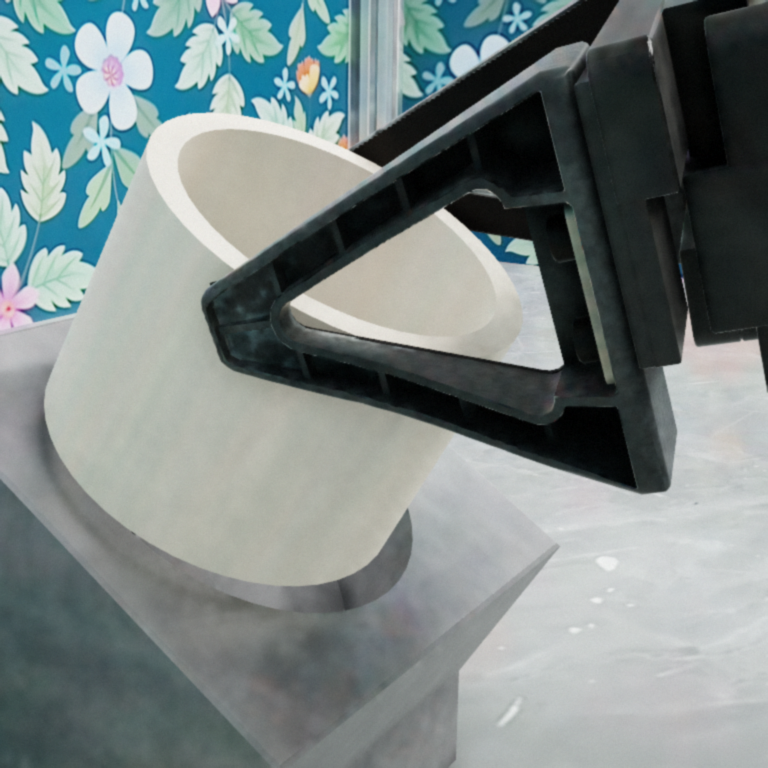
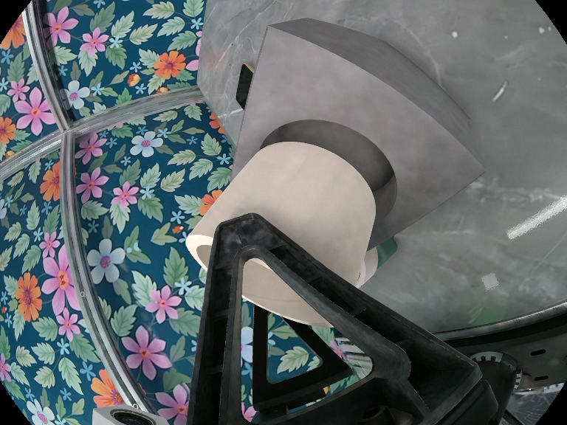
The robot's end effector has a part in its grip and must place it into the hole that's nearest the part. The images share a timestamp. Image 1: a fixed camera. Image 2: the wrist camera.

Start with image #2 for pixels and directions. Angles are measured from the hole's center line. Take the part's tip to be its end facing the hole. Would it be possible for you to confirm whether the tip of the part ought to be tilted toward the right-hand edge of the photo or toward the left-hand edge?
It ought to be tilted toward the left-hand edge.
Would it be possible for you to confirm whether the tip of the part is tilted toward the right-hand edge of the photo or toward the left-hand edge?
It is tilted toward the right-hand edge.
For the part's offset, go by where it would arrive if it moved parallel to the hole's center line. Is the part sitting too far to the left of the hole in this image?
Yes
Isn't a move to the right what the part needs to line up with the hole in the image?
Yes
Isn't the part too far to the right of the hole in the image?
No
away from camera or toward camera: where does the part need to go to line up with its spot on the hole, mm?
toward camera, 9.8 mm
